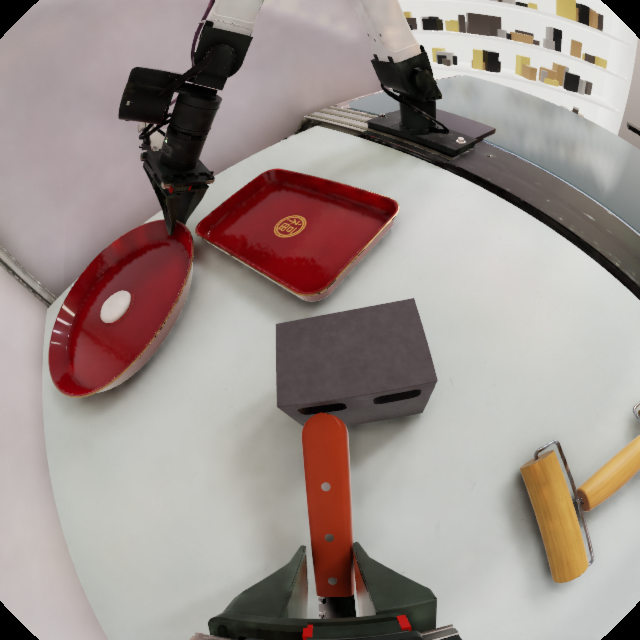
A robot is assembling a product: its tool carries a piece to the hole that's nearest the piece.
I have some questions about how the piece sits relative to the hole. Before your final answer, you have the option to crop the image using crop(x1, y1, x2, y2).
crop(210, 330, 470, 590)
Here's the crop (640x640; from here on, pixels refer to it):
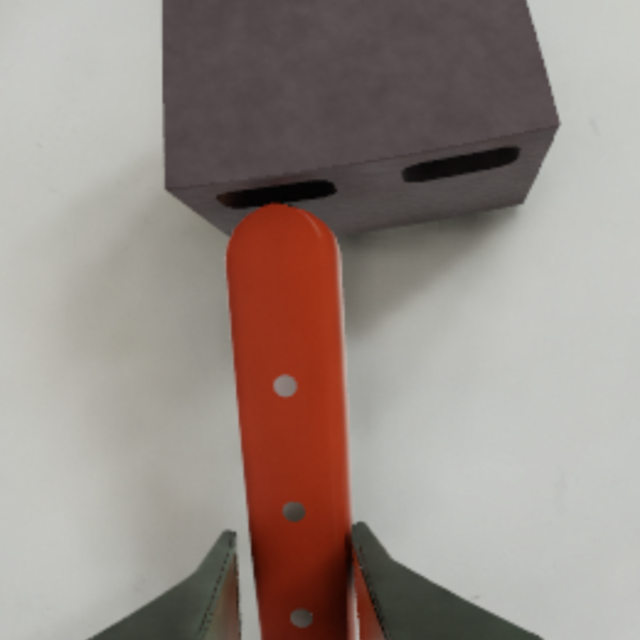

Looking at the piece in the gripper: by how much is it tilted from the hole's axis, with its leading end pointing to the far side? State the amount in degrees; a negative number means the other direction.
-6

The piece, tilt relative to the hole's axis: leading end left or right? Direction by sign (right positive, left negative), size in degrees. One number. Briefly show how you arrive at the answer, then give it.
Leading end at (279, 207)
50 mm back along its center line: (293, 411)
If it were straight, that would be at (298, 413)
The difference has a component of 4.9 px left
At about 4.41 px/mm, that's 4.9 / 4.41 = 1.1 mm
Its tail end leans asin(1.1 / 50) = 1° that way, so its leading end points right
So: 1

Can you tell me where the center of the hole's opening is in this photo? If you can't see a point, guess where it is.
(276, 195)

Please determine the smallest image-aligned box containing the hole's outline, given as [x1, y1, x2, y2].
[215, 180, 337, 208]

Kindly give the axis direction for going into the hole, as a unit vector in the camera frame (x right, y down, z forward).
[-0.08, -0.84, 0.54]

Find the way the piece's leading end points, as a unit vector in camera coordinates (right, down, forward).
[-0.06, -0.89, 0.45]

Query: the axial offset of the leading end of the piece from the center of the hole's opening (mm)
3.7 mm

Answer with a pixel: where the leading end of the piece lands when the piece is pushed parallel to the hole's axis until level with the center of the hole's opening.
(278, 193)
